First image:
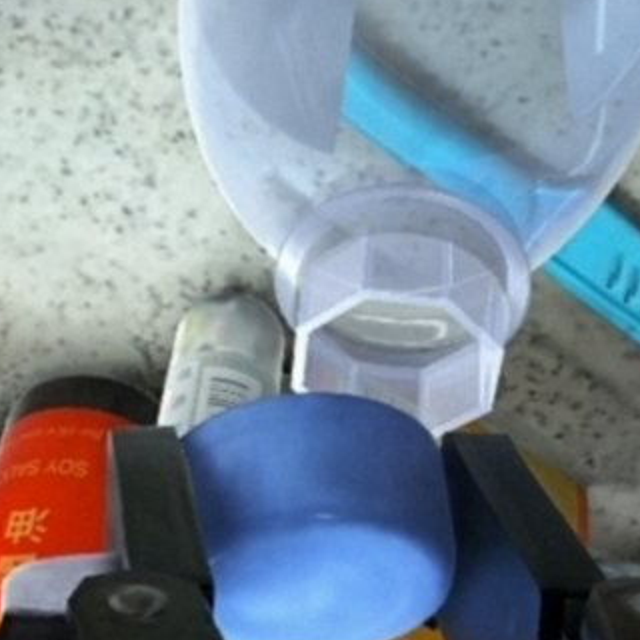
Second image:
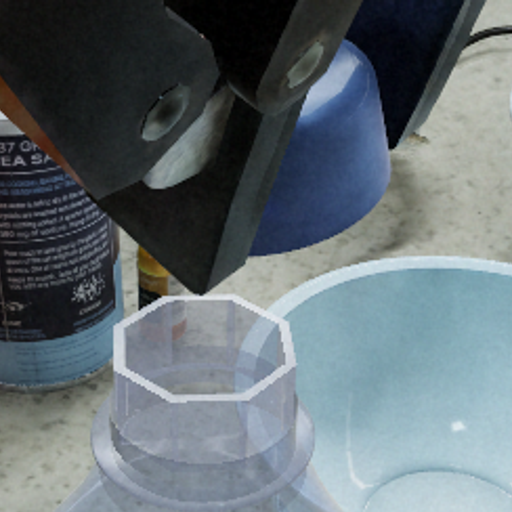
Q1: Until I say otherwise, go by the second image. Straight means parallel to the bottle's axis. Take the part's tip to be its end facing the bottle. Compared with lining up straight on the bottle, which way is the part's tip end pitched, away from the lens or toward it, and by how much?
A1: Away from the lens, 4°

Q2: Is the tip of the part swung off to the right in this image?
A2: Yes.

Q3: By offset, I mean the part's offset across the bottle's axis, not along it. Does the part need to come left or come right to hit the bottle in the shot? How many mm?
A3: Left, 8.5 mm

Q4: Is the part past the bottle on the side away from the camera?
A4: Yes

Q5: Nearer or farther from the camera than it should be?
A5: farther
